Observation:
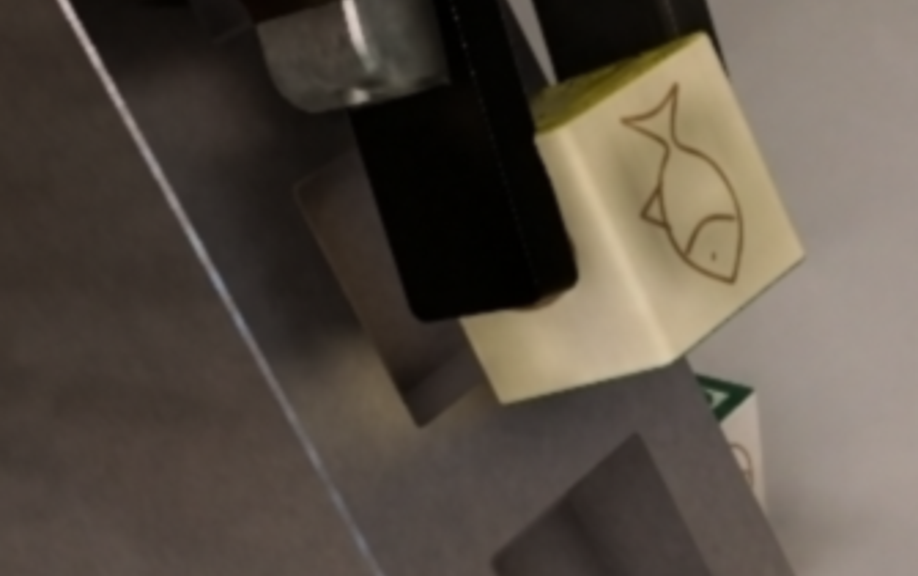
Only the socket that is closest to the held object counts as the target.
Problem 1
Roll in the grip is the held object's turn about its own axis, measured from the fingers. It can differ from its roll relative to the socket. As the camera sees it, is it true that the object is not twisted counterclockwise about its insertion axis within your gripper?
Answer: No
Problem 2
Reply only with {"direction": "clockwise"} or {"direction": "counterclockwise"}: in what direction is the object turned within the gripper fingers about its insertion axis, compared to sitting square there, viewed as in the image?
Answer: {"direction": "counterclockwise"}
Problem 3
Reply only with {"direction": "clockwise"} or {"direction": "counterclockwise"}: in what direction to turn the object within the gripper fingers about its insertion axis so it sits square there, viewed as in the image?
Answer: {"direction": "clockwise"}
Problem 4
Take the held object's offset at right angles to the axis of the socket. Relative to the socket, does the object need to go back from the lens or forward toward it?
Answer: Forward toward the lens, 11 mm.
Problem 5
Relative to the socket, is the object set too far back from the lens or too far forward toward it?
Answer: Too far back from the lens, 11 mm.
